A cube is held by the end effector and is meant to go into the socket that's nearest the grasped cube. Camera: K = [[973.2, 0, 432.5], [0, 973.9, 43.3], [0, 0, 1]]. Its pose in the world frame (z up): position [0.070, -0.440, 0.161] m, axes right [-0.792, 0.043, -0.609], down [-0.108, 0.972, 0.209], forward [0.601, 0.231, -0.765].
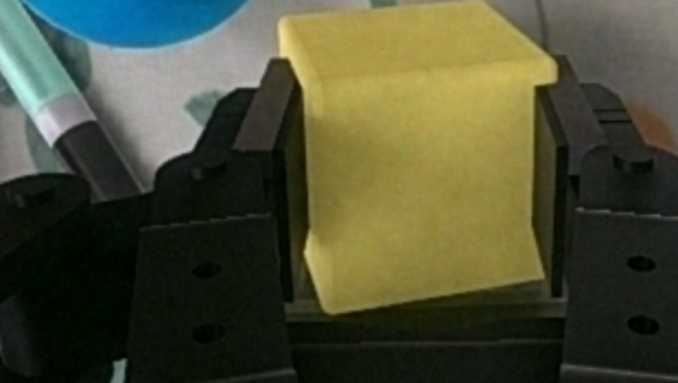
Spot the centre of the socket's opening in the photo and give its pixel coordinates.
[411, 237]
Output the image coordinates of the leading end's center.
[412, 243]
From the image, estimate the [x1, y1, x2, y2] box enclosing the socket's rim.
[290, 188, 545, 300]
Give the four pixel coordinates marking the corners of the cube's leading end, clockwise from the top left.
[287, 210], [480, 183], [556, 280], [324, 320]
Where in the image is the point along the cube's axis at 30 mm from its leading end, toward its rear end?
[410, 71]
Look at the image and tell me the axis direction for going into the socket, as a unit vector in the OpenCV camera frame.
[0.00, 0.96, 0.26]
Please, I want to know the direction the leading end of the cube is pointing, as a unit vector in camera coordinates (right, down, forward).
[0.01, 0.95, 0.30]
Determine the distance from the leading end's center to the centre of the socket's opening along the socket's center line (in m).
0.0013 m
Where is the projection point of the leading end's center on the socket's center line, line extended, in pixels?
[411, 230]
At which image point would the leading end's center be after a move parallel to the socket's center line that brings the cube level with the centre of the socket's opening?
[412, 250]
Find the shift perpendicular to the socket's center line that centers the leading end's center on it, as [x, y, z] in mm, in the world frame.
[3.0, -0.2, -3.5]
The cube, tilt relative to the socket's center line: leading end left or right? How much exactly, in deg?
0°
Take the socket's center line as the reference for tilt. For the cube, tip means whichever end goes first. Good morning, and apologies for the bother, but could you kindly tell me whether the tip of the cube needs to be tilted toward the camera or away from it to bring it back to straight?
Toward
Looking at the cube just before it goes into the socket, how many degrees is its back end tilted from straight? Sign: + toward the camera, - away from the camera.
+2°
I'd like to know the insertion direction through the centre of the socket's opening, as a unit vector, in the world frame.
[0.05, 1.00, 0.00]
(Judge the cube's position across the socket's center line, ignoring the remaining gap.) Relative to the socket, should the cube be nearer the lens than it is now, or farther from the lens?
Farther
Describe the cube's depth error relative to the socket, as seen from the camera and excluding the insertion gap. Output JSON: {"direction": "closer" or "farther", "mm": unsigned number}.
{"direction": "closer", "mm": 4.6}
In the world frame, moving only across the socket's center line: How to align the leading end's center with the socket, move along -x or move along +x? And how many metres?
+x, 0.0030 m
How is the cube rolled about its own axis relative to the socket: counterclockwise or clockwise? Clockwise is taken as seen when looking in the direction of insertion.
counterclockwise
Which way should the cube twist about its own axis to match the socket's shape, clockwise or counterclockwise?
clockwise
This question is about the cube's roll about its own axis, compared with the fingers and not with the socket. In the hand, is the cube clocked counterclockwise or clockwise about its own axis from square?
counterclockwise
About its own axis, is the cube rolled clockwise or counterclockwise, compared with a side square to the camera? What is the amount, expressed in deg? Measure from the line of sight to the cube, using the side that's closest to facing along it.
counterclockwise, 15°
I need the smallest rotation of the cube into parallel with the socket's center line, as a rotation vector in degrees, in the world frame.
[2, 0, 1]
